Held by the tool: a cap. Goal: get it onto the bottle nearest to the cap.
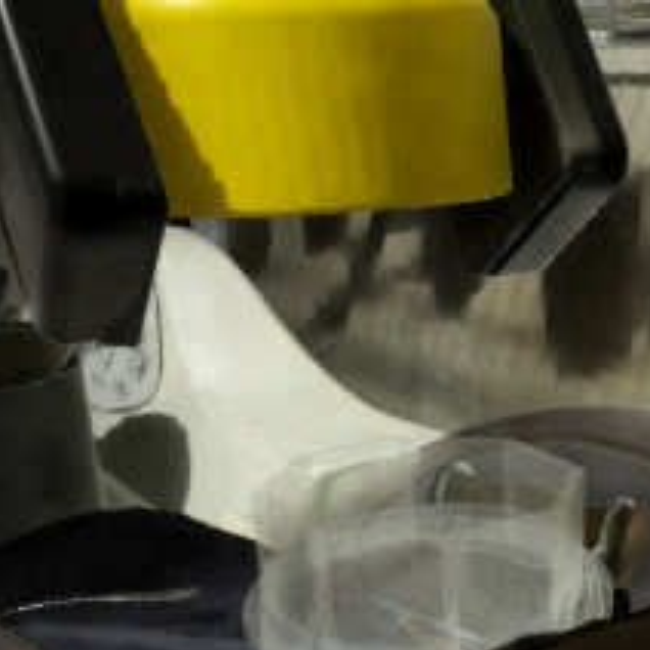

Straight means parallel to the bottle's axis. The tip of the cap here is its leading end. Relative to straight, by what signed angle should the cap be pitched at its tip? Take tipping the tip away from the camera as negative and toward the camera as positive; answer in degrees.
-3°
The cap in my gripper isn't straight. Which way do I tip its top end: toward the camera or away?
Toward the camera.
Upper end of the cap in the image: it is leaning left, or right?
left
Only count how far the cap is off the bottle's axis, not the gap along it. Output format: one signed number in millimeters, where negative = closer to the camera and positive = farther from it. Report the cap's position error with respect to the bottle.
5.3
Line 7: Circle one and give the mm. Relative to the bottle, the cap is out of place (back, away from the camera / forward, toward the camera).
Back, away from the camera, 5.3 mm
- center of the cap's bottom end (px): (305, 202)
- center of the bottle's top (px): (423, 480)
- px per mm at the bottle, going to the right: 11.0
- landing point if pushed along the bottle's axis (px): (328, 467)
